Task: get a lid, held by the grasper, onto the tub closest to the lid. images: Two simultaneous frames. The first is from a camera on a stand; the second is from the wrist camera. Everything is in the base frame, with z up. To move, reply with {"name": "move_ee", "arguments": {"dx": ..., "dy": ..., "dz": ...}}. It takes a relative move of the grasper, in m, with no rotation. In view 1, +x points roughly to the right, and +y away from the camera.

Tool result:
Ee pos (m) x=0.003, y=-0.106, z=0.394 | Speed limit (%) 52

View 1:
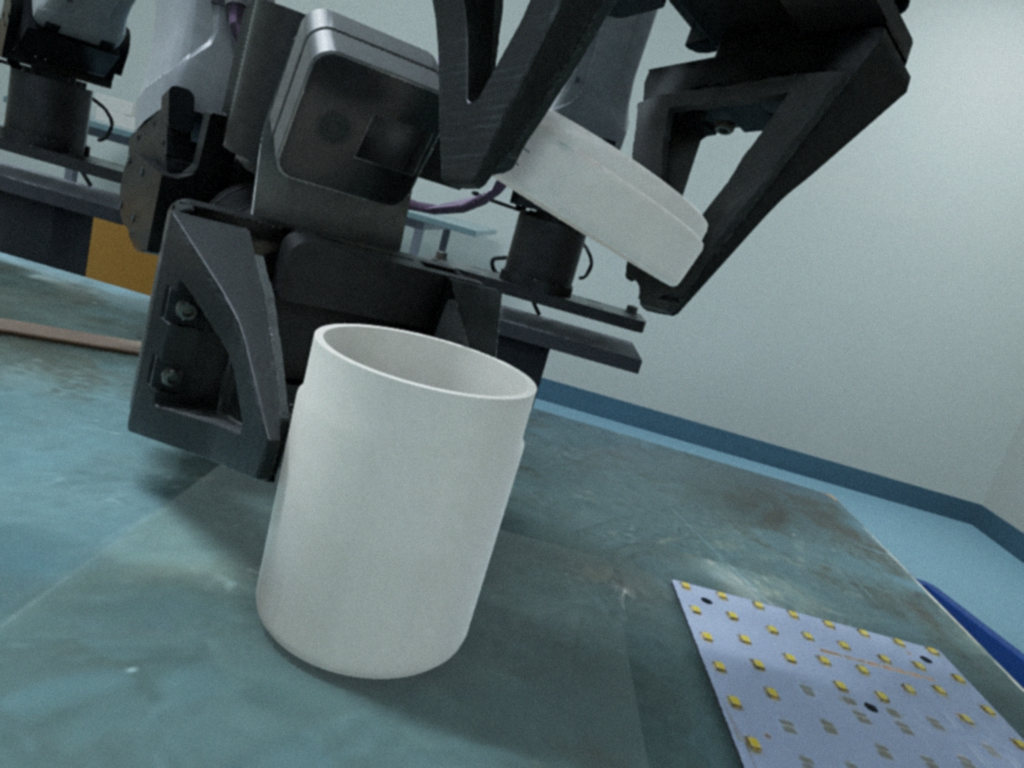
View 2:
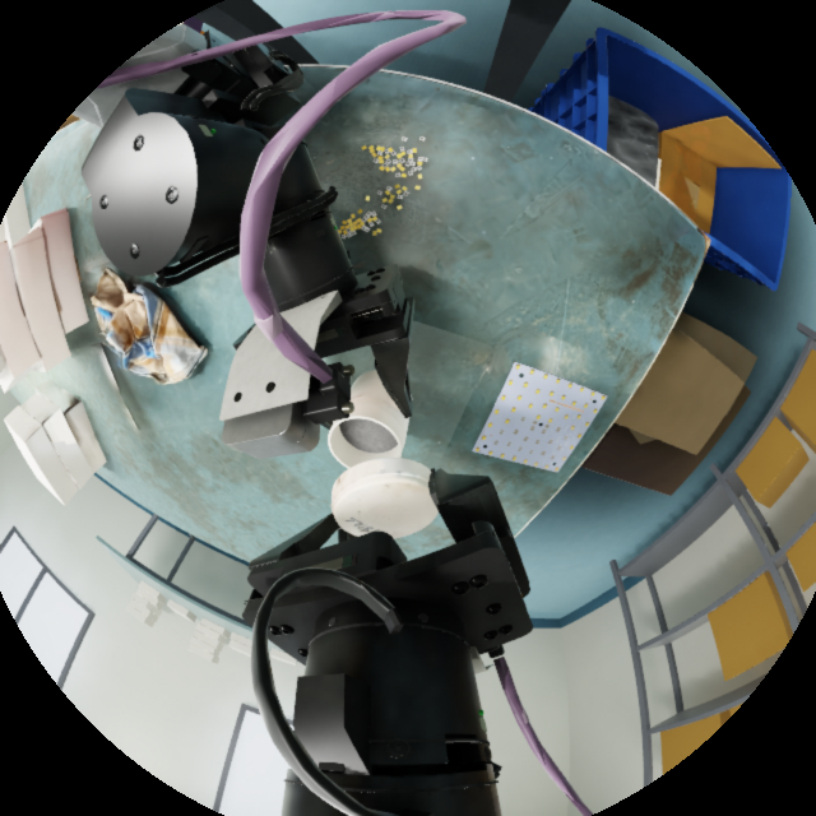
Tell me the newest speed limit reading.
52%
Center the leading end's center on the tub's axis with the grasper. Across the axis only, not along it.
{"name": "move_ee", "arguments": {"dx": -0.021, "dy": -0.006, "dz": 0.000}}
